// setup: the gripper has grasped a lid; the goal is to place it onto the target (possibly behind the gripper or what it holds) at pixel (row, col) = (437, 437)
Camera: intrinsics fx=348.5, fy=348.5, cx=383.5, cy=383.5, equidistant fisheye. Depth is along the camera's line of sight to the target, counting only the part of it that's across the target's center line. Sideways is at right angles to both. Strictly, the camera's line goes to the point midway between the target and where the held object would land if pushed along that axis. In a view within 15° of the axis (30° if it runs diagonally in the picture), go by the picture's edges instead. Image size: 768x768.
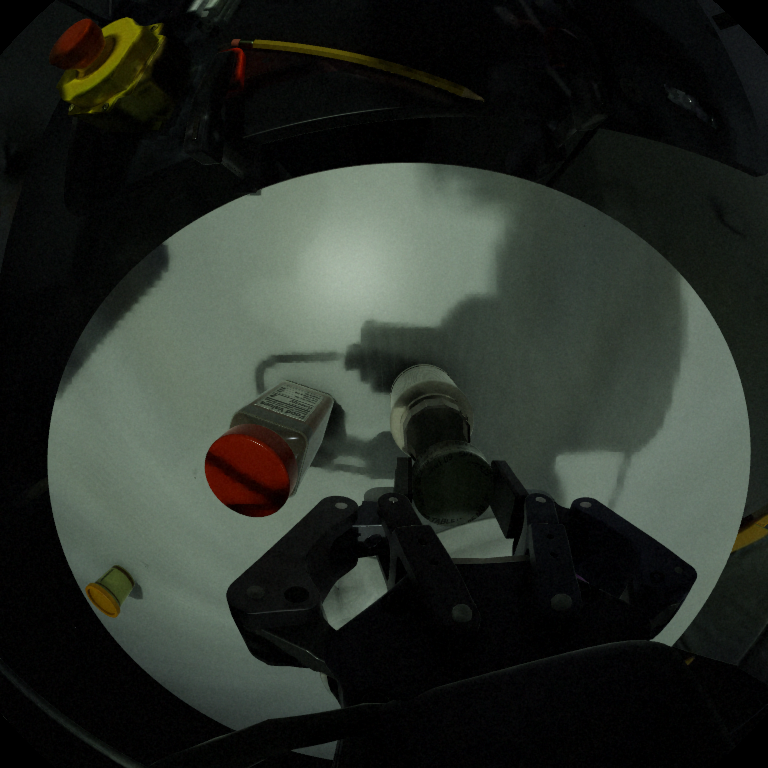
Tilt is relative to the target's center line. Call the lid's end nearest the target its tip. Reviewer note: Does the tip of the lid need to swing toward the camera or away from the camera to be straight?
The tip needs to swing 3° toward the camera.
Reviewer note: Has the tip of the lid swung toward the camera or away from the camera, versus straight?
The tip has swung 3° away from the camera.
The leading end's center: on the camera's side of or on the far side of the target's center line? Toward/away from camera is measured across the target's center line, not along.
Far side
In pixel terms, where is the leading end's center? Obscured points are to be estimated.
(450, 478)
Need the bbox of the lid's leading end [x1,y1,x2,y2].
[410, 439, 489, 512]
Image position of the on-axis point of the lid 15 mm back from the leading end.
(455, 491)
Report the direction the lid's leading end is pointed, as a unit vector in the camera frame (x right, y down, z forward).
[0.03, -0.15, 0.99]
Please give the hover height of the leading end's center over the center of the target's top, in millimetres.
7.1 mm
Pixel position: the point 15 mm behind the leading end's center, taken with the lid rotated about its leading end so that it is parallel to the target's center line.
(455, 493)
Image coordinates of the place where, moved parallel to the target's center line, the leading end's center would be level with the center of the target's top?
(448, 471)
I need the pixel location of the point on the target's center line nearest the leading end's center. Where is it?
(439, 442)
